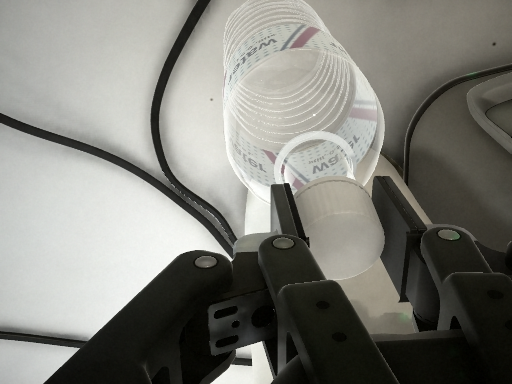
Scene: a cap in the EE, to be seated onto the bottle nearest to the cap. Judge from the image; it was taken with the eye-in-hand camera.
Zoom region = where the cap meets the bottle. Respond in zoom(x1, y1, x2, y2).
zoom(250, 150, 380, 280)
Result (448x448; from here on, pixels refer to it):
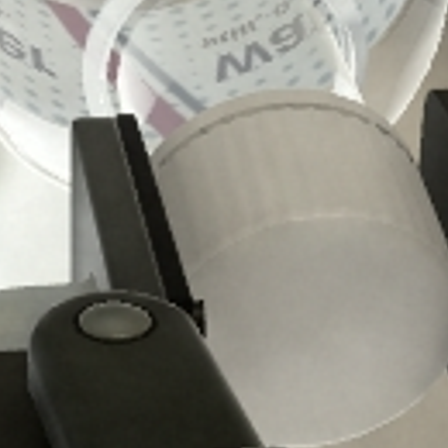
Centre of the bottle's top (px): x=252, y=155
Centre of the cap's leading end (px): x=272, y=211
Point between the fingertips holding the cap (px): x=272, y=203
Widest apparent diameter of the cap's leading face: 297 px
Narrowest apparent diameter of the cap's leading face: 229 px
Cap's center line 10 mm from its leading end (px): x=293, y=279
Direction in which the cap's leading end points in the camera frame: [-0.07, -0.58, 0.81]
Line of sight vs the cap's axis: 39°
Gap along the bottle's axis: 1.8 mm
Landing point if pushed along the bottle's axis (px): x=269, y=201

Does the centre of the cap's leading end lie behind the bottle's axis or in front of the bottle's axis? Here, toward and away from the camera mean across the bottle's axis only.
Behind

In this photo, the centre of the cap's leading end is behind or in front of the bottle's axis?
Behind

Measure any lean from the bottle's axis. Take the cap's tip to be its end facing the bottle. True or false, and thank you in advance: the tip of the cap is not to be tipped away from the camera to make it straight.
False

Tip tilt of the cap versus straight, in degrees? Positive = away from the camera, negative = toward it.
-5°
